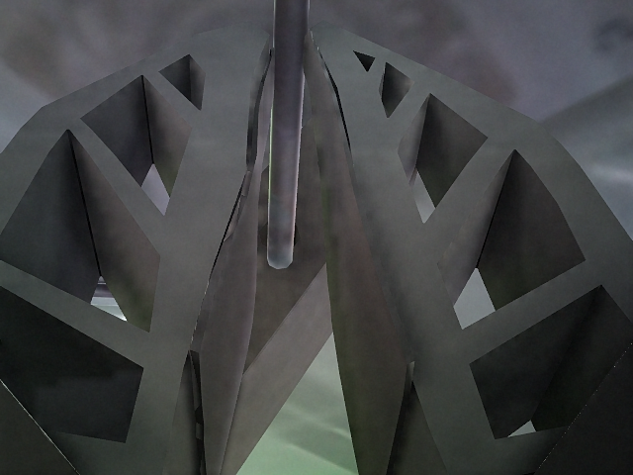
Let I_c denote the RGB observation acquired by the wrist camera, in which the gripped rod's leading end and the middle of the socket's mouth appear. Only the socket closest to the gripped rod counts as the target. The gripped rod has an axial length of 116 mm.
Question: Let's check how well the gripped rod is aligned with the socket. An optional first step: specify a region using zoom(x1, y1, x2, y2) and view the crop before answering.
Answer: zoom(150, 140, 360, 350)
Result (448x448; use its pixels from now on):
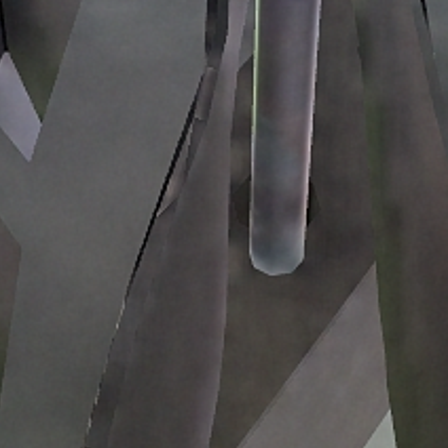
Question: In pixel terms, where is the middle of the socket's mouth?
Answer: [276, 202]
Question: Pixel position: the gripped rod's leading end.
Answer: [276, 255]
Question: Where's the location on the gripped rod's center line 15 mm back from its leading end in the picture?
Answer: [282, 132]
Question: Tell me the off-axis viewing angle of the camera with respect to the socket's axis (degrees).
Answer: 37.0
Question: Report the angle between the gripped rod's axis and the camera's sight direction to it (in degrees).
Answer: 41.7
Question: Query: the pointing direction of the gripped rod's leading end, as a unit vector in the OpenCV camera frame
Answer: [-0.07, 0.69, 0.72]
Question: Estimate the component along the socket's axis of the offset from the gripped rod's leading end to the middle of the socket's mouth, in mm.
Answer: 1.3
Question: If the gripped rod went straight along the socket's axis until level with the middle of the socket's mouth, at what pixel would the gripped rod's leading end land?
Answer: [275, 263]
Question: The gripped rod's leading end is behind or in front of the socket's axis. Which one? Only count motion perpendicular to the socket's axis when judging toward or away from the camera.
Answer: In front
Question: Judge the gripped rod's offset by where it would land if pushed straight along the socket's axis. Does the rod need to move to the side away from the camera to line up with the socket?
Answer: Yes
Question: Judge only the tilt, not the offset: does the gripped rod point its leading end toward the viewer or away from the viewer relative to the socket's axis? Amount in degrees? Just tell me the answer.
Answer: 6.6° toward
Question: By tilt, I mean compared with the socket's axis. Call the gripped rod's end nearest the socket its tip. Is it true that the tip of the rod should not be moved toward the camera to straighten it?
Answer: Yes
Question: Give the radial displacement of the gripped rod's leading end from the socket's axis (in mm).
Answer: 6.8
